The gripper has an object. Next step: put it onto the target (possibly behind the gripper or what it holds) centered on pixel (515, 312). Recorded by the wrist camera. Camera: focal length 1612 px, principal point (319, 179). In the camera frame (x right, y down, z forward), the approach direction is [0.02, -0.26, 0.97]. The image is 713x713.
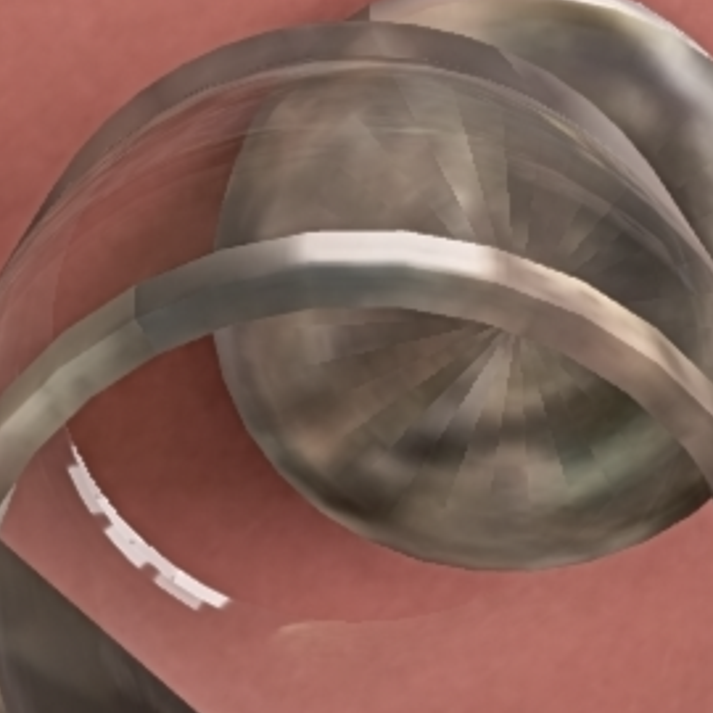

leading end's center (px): (357, 352)
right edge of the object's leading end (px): (679, 311)
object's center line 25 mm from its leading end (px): (358, 452)
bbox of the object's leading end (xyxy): [38, 37, 680, 633]
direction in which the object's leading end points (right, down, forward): [0.02, -0.28, 0.96]
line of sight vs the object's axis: 22.5°
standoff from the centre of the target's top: 0.0022 m
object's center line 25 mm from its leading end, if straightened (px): (356, 446)
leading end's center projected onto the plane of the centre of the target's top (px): (357, 345)
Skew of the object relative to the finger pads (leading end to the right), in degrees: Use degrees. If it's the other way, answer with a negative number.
0.8
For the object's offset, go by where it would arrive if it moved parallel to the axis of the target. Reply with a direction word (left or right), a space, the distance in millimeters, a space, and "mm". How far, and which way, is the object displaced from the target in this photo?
left 18.0 mm
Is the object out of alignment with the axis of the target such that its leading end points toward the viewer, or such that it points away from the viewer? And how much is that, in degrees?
1.4° toward
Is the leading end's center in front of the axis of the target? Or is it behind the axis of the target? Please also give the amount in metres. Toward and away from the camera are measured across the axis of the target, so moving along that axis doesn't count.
0.0015 m behind
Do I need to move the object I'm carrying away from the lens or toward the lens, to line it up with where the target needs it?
I need to move it toward the lens.
